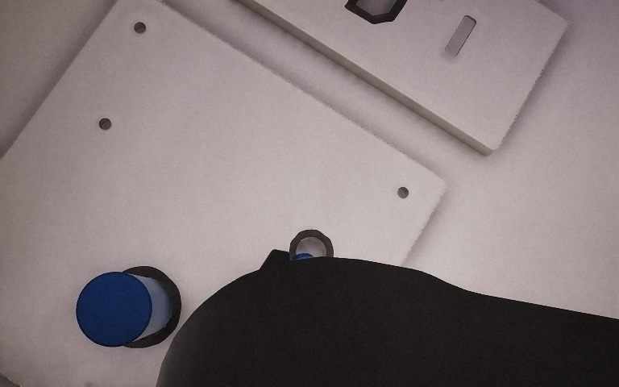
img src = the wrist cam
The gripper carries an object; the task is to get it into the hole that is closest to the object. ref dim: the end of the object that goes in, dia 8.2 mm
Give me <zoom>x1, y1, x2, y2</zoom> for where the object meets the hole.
<zoom>240, 200, 370, 330</zoom>
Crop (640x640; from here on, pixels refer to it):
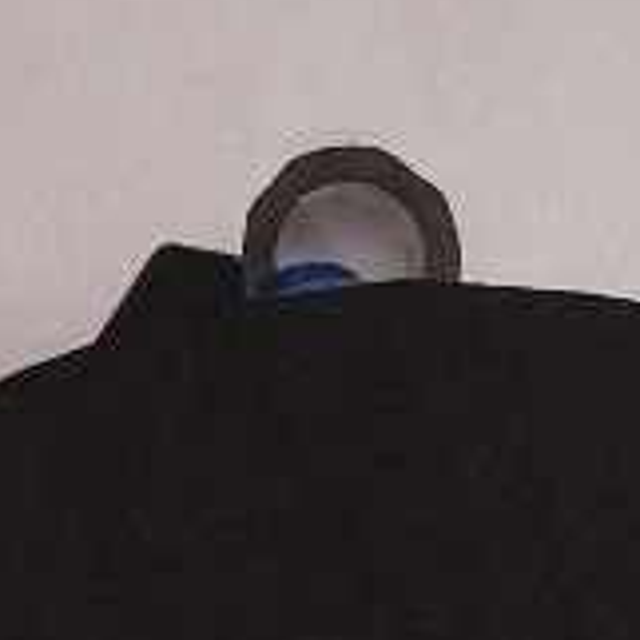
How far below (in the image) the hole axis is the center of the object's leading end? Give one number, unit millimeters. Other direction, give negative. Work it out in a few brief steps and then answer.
Leading end at (312, 339), hole at (351, 257)
Gap along the axis ≈ 16.8 mm
Pushed straight in, it lands at (284, 351)
Its miss has a component of 94.6 px down in the image
Scale that way ≈ 17.52 px/mm
Offset = 94.6 / 17.52 = 5.4 mm
So: 5.4
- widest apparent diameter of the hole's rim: 154 px
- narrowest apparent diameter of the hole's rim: 151 px
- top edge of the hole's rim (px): (351, 180)
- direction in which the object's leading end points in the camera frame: [-0.07, -0.06, 1.00]
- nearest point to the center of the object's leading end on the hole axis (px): (385, 235)
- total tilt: 13 degrees
